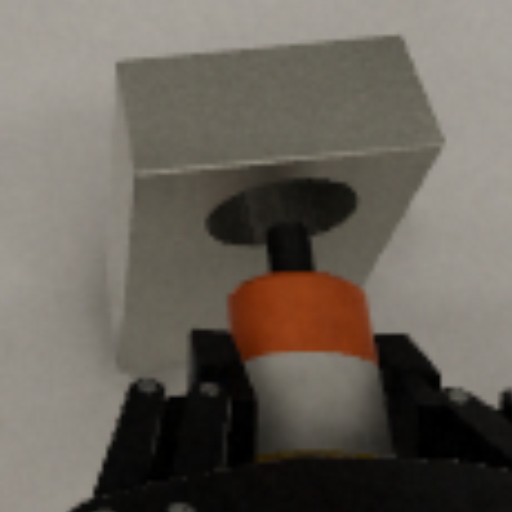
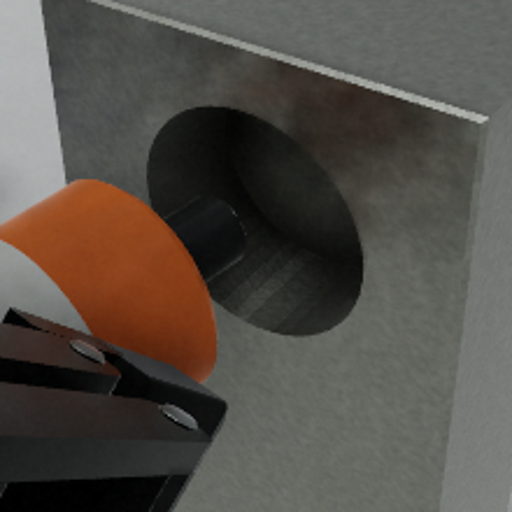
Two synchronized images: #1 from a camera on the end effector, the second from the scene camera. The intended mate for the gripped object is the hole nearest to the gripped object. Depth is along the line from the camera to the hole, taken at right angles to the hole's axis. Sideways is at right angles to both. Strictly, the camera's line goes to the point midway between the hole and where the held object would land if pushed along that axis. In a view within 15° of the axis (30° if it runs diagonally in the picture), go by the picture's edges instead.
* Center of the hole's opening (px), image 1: (281, 214)
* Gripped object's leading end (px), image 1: (287, 230)
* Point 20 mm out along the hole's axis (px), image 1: (307, 308)
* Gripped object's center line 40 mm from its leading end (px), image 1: (313, 443)
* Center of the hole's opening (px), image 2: (248, 225)
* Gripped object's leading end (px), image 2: (222, 225)
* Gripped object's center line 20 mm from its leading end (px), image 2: (95, 310)
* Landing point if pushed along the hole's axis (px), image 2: (244, 206)
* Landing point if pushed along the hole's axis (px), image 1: (281, 209)

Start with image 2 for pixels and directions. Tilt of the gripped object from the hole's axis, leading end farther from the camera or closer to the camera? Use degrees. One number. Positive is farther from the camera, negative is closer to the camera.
-6

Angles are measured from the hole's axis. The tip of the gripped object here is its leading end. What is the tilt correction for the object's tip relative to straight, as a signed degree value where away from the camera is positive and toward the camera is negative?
+6°

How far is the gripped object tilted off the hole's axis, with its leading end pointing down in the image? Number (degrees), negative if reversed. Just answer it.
5

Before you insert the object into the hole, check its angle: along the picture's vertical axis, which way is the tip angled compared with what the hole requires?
Down

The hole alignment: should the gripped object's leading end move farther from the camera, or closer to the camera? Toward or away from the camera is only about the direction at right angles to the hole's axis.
Farther

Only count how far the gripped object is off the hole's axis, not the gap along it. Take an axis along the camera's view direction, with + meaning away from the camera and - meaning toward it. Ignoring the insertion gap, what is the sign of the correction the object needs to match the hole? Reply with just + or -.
+
